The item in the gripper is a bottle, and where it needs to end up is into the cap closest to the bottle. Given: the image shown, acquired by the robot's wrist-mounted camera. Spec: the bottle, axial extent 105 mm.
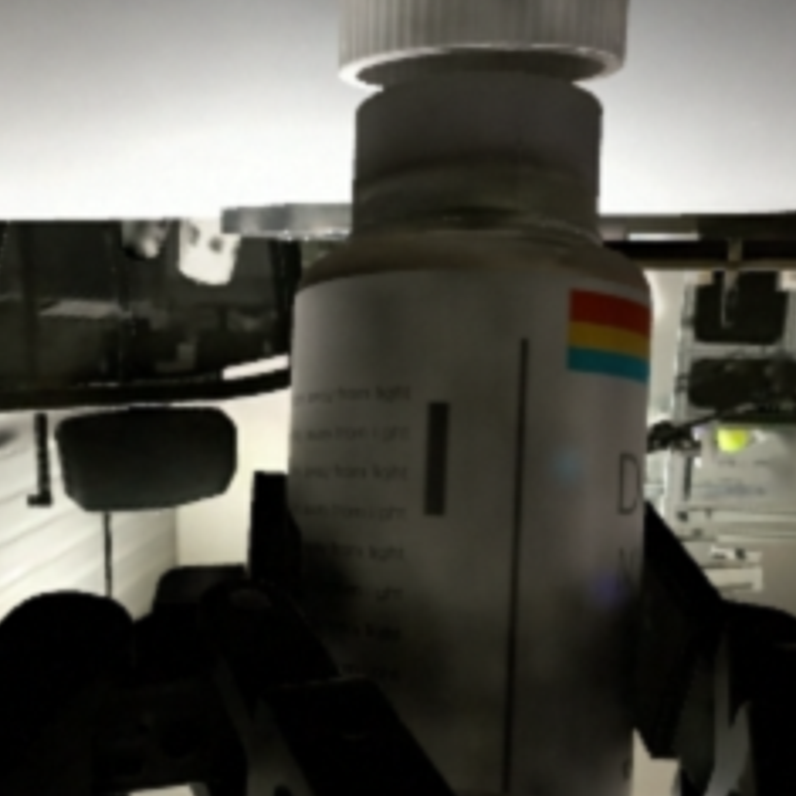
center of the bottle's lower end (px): [476, 117]
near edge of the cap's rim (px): [478, 50]
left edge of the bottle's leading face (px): [355, 120]
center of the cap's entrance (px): [477, 73]
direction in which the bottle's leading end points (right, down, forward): [0.04, -1.00, -0.01]
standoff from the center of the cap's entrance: 0.60 cm
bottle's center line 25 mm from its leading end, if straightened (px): [470, 294]

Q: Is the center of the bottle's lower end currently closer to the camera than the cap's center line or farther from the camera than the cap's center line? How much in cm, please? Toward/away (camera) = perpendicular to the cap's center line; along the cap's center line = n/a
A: Can't tell exactly from this view: probably between 0.70 cm closer and 0.50 cm farther. A closer look or another angle would help.

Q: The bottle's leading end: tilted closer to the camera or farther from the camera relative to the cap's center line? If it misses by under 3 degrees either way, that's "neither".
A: farther
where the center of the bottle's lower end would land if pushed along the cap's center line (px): [478, 73]
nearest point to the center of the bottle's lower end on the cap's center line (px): [476, 117]
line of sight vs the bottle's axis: 71 degrees
